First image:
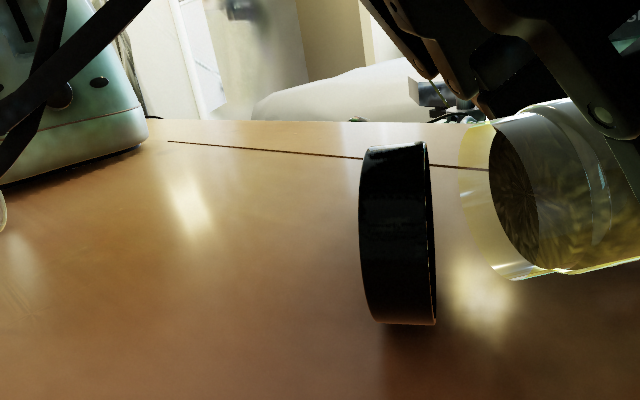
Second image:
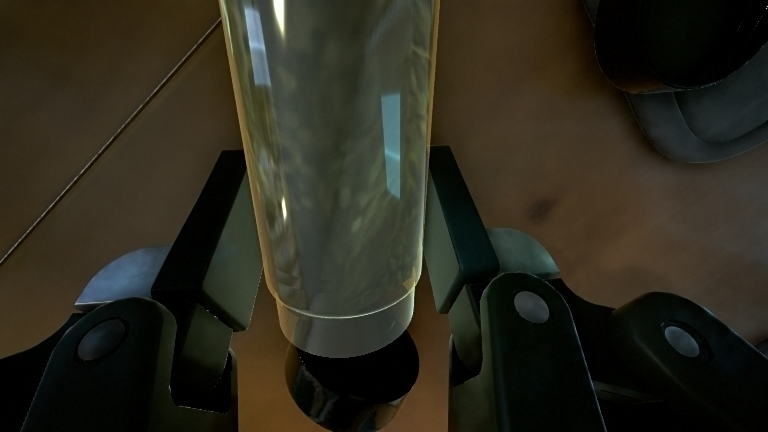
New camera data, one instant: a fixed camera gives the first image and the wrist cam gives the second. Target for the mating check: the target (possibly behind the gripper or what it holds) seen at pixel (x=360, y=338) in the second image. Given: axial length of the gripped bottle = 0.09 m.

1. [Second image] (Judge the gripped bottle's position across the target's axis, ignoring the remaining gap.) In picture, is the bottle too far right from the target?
No

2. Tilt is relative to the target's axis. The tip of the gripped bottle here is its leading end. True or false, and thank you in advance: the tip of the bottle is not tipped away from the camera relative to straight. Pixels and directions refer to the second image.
False

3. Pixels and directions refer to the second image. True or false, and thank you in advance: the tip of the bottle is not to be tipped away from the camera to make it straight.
True

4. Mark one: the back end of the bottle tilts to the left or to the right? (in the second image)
left

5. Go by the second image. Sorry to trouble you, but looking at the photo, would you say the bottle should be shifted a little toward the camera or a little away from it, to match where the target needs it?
away

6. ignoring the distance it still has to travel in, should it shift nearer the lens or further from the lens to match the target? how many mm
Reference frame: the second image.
further from the lens, 5 mm

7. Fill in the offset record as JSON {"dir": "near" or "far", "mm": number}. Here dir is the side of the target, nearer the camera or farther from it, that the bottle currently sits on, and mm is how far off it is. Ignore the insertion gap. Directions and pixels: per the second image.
{"dir": "near", "mm": 5}
